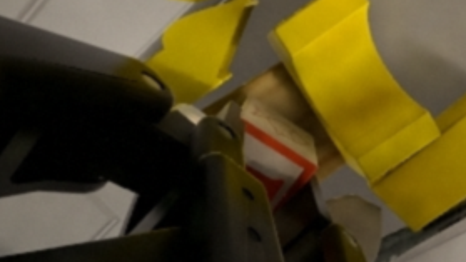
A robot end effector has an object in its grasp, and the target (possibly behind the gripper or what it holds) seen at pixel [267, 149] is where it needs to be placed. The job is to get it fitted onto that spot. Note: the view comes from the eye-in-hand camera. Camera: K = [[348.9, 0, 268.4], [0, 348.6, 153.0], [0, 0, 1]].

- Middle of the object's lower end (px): (261, 144)
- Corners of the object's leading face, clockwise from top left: (249, 93), (313, 136), (272, 191), (210, 153)
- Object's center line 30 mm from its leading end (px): (254, 176)
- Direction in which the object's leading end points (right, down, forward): [0.05, -0.36, 0.93]
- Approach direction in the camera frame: [0.12, -0.36, 0.93]
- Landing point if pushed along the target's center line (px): (262, 142)
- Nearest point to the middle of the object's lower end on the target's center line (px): (266, 151)
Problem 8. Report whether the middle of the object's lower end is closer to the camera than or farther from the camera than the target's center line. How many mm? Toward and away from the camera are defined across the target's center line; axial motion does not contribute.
Closer, 1.9 mm
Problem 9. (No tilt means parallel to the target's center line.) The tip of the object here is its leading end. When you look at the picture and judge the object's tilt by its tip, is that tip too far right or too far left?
The tip is too far left.
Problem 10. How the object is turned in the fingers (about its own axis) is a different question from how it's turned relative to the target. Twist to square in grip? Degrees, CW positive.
+10.2°
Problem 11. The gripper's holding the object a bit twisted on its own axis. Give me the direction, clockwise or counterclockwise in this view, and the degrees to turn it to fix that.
Clockwise, 10.2°
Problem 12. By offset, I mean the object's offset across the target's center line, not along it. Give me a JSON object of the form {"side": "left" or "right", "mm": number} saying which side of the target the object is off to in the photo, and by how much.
{"side": "left", "mm": 2.9}
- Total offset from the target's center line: 3.5 mm
